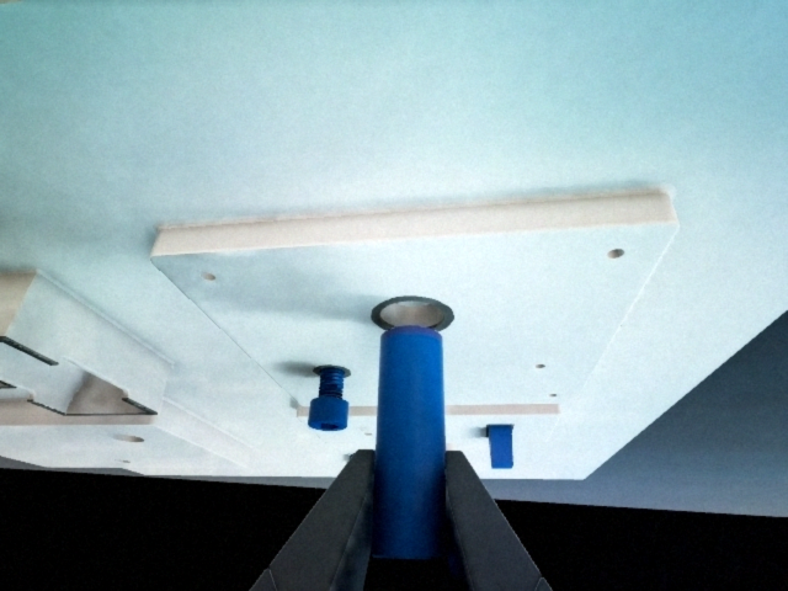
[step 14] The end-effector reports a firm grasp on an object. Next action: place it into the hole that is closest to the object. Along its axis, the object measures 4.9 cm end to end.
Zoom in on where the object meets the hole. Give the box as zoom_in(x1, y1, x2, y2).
zoom_in(210, 231, 570, 591)
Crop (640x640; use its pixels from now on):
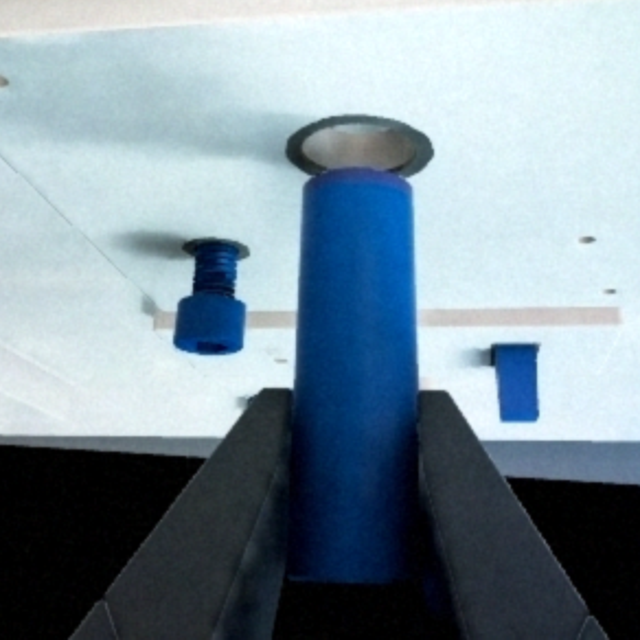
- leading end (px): (357, 188)
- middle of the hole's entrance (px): (358, 152)
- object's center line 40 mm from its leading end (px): (354, 493)
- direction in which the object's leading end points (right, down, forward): [0.03, -0.88, 0.48]
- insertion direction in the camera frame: [0.03, -0.86, 0.51]
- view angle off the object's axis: 66°
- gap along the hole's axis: 6 mm
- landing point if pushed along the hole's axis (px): (358, 151)
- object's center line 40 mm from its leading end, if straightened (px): (353, 491)

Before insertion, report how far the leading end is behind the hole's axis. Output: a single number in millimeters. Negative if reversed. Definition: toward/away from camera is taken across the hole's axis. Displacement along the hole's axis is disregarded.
0
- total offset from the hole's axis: 0 mm
